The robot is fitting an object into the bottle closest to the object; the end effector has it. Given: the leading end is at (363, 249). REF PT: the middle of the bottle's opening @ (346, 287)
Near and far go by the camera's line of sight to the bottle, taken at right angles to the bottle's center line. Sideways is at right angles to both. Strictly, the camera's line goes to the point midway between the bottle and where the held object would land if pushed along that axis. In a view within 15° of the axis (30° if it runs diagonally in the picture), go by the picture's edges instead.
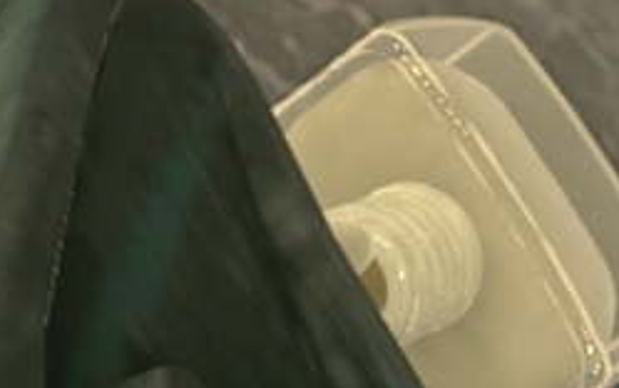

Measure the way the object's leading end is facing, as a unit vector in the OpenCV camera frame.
[0.51, 0.05, 0.86]
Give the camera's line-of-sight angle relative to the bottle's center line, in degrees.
23
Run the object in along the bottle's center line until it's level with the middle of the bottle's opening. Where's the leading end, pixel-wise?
(381, 243)
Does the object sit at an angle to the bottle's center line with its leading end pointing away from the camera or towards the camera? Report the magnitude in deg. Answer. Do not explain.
1 degree towards
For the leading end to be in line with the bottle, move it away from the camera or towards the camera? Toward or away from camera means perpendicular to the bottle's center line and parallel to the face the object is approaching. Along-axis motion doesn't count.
away
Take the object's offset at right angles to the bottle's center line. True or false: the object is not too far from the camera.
True
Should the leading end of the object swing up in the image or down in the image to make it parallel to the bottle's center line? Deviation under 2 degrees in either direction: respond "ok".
up
